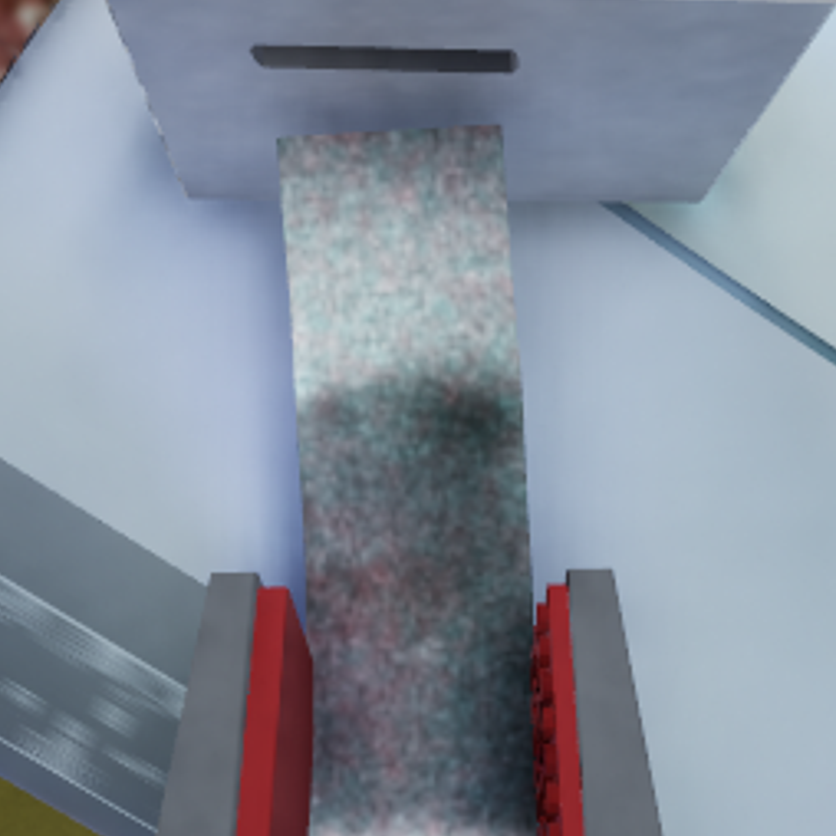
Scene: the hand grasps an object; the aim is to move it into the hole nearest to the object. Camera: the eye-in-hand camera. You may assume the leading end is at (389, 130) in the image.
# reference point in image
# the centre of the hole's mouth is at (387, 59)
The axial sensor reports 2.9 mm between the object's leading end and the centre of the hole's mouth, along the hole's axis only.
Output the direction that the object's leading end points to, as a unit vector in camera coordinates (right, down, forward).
[-0.05, -1.00, 0.02]

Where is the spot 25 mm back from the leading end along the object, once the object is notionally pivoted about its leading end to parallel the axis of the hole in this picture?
(399, 341)

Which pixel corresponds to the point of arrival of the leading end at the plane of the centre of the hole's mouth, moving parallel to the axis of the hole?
(388, 106)

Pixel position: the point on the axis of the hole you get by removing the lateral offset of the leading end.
(388, 85)

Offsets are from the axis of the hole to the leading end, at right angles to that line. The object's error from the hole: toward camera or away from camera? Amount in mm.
Away from camera, 9.2 mm.

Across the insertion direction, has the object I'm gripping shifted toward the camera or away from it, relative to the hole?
It has shifted away from the camera.

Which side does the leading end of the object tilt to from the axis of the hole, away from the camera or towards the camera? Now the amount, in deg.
0 degrees

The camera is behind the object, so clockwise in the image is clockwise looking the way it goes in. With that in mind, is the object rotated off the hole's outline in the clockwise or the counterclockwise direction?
It's rotated off in the counterclockwise direction.

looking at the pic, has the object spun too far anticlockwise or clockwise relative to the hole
anticlockwise
